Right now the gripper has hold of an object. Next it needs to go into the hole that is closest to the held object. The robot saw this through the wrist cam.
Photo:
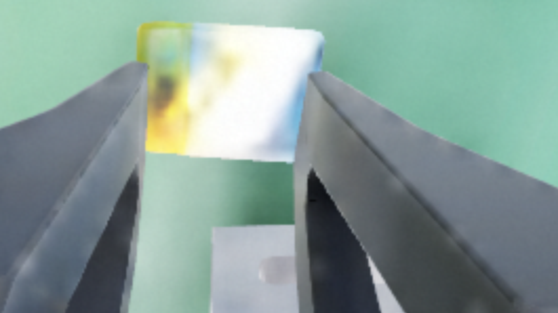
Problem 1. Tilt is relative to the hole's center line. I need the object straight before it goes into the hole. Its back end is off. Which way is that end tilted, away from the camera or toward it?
Away from the camera.

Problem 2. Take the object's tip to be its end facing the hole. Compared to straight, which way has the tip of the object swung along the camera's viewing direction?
Toward the camera

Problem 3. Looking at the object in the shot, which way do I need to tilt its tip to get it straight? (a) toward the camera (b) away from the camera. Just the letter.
b

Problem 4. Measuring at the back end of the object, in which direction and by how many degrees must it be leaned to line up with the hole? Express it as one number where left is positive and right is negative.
+10°

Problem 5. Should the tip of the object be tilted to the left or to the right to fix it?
The tip should be tilted to the right.

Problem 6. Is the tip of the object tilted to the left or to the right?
The tip is tilted to the left.

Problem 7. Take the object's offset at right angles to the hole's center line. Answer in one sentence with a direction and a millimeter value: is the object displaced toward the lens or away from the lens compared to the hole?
It is displaced 2 mm away from the lens.

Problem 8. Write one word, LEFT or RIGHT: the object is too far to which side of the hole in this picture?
LEFT
